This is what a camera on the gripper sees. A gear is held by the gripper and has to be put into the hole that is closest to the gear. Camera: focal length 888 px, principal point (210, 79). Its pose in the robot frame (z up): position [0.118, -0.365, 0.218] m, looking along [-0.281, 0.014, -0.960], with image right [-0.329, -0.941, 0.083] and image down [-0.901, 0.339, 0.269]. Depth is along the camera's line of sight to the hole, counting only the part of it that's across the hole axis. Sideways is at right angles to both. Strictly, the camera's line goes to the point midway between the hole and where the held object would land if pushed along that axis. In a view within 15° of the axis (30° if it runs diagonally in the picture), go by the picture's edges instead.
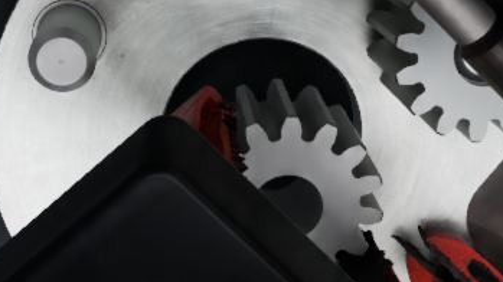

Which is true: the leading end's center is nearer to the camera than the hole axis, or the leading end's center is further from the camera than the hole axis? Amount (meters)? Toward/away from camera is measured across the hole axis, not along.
further, 0.003 m
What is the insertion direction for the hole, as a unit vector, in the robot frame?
[0.00, 0.00, -1.00]
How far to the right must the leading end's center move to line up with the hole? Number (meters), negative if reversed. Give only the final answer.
0.000
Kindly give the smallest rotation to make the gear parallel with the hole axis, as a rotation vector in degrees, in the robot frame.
[2, 1, 0]
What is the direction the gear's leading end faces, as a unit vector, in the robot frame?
[0.03, -0.04, -1.00]
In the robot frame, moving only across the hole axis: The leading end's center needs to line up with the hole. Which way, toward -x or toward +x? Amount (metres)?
+x, 0.003 m
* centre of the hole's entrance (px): (261, 136)
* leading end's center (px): (272, 161)
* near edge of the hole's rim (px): (223, 47)
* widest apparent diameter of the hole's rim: 201 px
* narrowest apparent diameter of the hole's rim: 187 px
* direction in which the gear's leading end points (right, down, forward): [-0.06, -0.30, 0.95]
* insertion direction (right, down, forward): [-0.08, -0.27, 0.96]
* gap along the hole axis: 0.010 m
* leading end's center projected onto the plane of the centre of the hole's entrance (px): (266, 146)
